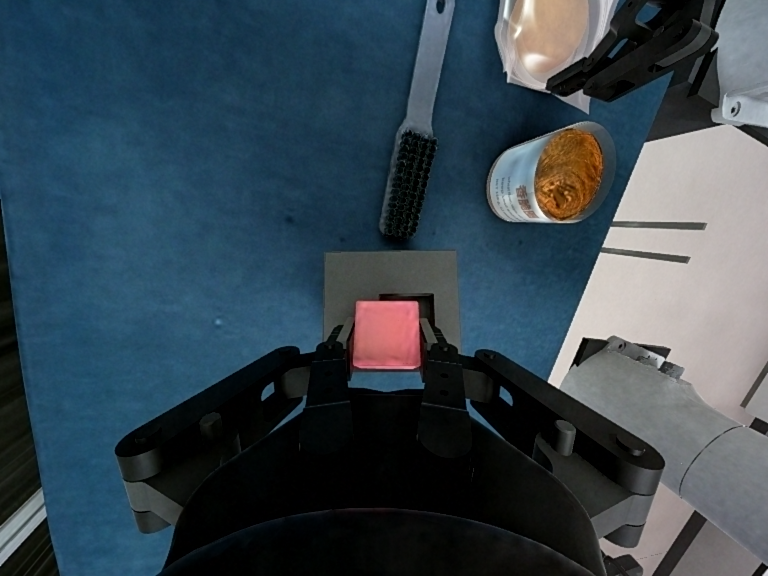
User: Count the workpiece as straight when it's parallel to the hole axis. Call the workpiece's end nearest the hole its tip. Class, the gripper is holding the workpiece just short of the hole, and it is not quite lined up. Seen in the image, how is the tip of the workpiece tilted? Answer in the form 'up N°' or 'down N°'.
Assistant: down 13°
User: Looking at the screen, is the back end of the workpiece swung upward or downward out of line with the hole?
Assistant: upward
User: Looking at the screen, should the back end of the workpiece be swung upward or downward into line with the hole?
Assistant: downward
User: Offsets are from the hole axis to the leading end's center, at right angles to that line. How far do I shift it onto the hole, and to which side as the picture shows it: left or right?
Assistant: 14.1 mm to the right
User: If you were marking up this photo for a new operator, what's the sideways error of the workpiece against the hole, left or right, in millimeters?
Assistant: Left, 14.1 mm
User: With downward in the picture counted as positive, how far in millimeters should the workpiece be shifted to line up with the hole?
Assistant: -13.6 mm
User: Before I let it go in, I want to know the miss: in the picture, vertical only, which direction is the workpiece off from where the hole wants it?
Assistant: Down
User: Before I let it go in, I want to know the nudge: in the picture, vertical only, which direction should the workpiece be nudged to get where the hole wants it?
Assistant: Up
